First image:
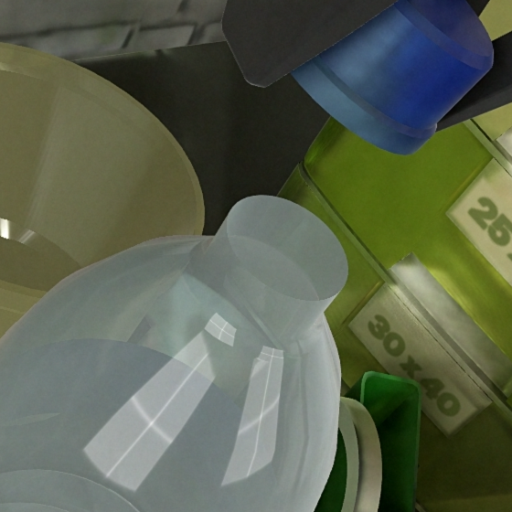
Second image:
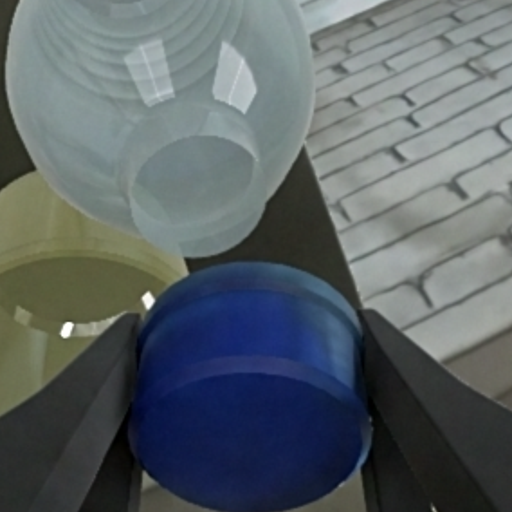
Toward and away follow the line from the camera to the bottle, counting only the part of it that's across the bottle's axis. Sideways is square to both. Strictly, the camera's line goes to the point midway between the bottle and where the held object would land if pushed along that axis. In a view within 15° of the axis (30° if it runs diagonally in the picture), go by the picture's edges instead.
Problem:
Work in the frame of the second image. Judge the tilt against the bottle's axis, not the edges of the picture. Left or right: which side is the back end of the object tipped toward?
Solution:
Left
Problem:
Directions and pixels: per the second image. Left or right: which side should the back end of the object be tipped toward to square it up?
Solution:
Right
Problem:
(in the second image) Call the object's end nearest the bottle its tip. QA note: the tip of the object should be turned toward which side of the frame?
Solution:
Left
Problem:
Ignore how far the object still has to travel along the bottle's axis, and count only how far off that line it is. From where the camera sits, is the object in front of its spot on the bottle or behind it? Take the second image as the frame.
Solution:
behind
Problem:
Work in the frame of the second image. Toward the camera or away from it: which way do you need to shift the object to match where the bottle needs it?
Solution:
Toward
